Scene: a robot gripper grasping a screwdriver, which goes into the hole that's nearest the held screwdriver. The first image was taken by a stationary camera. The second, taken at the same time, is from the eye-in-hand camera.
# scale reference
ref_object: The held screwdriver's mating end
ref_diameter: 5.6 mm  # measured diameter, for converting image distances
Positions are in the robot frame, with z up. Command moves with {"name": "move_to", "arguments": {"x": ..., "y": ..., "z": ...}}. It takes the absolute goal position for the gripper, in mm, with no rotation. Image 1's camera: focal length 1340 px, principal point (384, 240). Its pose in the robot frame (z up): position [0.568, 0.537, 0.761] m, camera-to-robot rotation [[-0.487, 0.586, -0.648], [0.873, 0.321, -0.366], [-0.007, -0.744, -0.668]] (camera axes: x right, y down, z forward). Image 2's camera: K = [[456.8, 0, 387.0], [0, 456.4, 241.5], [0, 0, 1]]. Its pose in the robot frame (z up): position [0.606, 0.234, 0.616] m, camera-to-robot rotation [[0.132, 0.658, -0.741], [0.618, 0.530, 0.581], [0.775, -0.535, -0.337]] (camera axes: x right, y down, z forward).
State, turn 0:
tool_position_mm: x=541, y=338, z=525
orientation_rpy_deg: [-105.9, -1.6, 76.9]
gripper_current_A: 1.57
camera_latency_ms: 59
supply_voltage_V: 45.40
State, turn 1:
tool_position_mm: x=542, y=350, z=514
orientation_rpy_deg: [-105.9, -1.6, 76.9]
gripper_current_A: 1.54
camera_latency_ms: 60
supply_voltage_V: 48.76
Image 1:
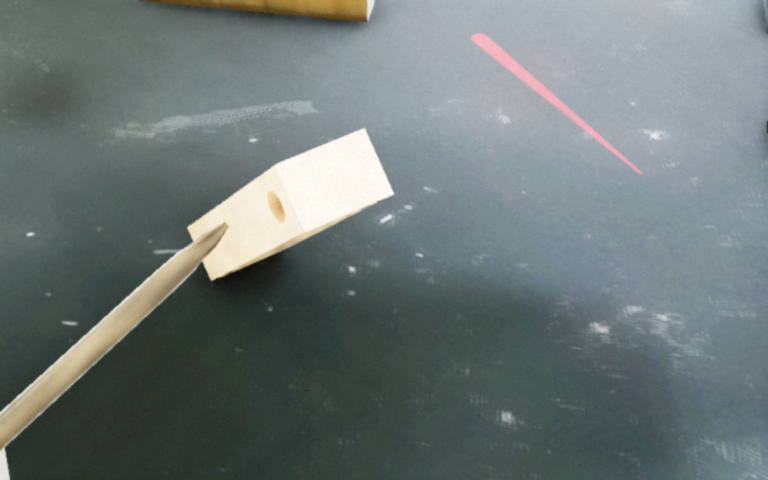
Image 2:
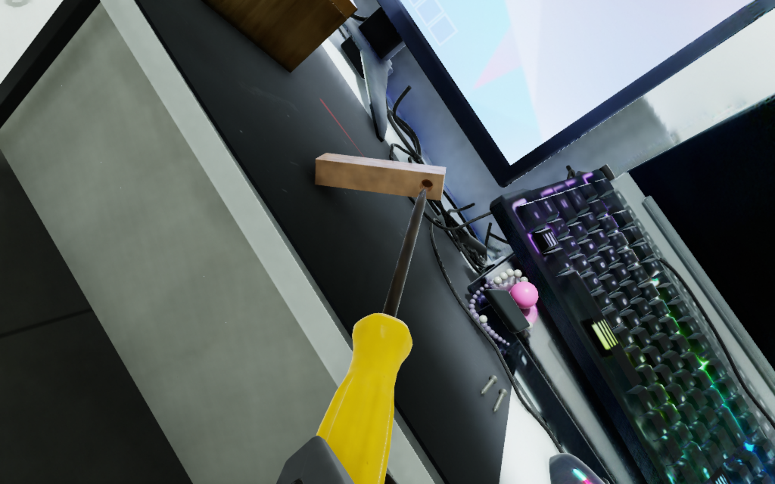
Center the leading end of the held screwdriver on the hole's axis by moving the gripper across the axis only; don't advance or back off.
{"name": "move_to", "arguments": {"x": 542, "y": 351, "z": 514}}
